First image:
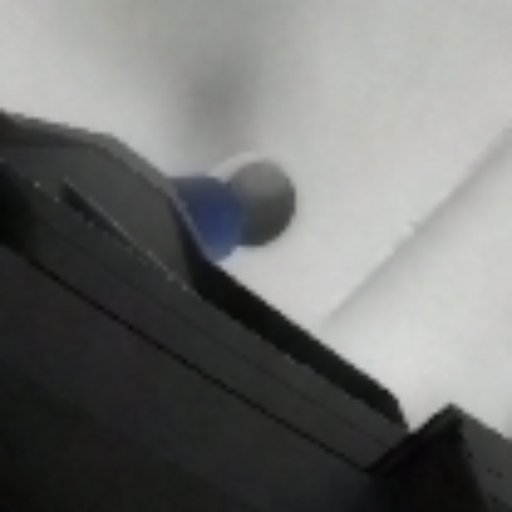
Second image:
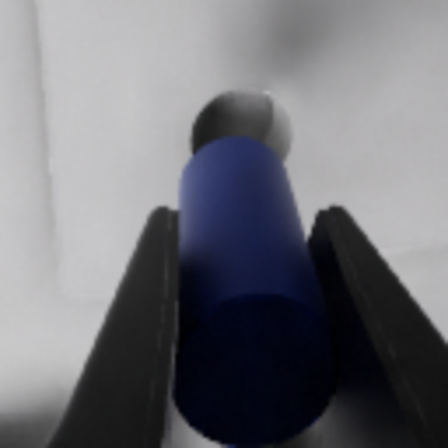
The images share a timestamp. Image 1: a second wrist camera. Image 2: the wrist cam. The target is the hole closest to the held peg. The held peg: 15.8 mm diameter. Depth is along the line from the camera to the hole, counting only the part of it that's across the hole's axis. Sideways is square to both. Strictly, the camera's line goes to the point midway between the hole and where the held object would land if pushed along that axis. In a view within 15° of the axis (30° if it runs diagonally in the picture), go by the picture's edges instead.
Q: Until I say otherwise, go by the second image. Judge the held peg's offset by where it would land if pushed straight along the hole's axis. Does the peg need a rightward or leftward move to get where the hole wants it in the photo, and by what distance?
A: Rightward, 5.0 mm
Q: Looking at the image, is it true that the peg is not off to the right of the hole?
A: Yes
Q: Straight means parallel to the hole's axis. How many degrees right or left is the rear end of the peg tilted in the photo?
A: 7.3° left.
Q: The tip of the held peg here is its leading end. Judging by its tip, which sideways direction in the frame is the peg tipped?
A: Right
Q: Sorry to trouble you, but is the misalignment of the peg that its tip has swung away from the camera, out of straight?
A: Yes
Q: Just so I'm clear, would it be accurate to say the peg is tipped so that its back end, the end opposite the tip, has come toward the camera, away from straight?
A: Yes
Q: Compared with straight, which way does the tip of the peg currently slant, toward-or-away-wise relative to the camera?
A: Away from the camera
